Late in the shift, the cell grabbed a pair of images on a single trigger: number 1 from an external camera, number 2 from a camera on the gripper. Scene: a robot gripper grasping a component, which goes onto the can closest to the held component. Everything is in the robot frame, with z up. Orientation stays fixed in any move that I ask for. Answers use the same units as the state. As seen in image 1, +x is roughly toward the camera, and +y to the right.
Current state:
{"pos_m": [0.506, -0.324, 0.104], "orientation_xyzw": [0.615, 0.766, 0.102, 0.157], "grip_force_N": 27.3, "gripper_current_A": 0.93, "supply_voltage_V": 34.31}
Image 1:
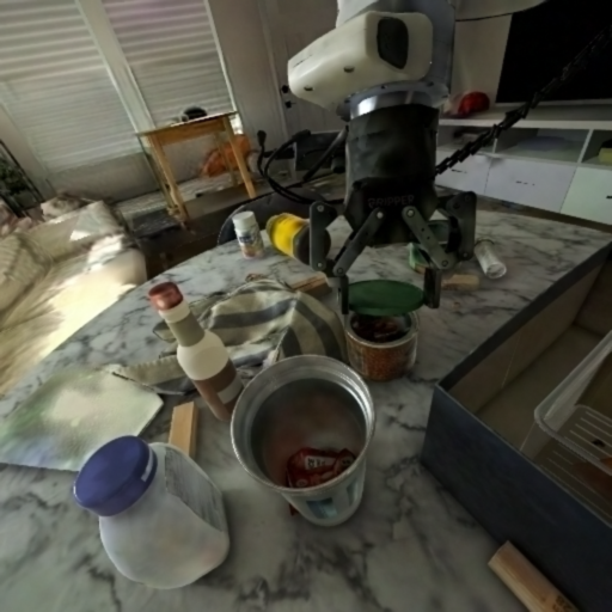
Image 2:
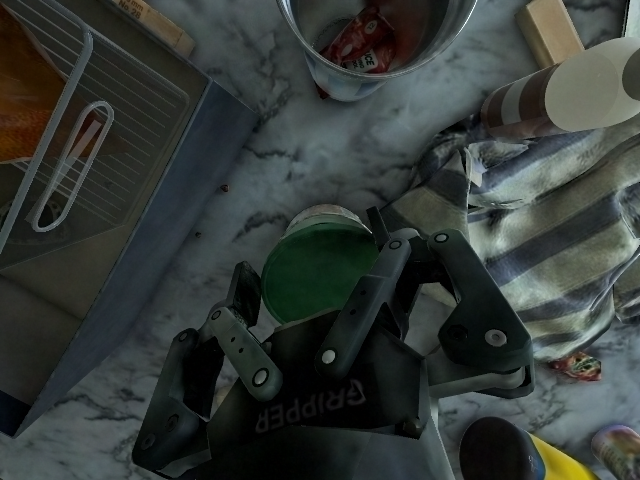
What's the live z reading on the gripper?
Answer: 0.104 m
